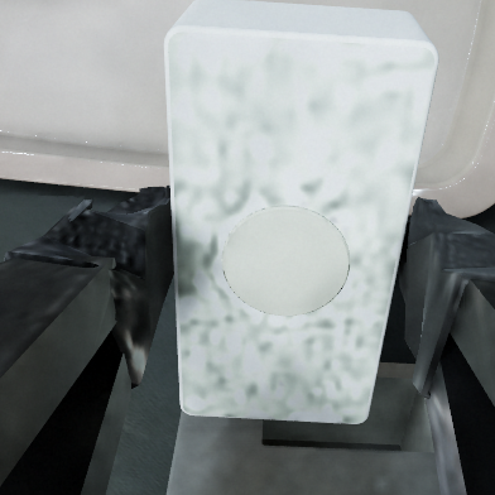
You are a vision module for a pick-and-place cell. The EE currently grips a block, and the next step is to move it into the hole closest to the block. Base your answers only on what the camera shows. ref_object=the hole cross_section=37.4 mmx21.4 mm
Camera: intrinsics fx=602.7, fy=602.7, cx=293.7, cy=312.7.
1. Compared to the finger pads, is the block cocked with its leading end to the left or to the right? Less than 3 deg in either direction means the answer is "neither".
neither
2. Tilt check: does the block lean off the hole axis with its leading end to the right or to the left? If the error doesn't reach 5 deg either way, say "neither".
neither
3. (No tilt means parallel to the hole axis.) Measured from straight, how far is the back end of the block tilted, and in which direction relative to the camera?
4°, away from the camera
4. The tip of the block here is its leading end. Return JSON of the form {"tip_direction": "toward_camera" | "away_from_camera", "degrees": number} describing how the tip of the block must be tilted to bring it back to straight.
{"tip_direction": "away_from_camera", "degrees": 4}
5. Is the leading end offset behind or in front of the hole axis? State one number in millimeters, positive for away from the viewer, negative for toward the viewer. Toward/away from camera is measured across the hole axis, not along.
-5.0
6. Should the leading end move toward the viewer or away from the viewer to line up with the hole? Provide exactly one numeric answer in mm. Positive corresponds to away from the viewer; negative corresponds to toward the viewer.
5.0
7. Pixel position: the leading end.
(276, 384)
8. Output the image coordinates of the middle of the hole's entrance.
(346, 410)
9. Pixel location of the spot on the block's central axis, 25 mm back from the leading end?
(281, 286)
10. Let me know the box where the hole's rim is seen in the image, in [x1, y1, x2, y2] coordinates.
[261, 371, 436, 452]
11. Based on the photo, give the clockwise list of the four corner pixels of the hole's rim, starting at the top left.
(265, 371), (420, 379), (436, 452), (261, 445)
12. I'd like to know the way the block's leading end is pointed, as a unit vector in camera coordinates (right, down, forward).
[-0.06, 0.80, 0.60]
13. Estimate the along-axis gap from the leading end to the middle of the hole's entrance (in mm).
10.6
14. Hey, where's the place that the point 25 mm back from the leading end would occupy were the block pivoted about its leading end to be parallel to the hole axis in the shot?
(282, 292)
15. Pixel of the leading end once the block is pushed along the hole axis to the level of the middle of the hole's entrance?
(273, 417)
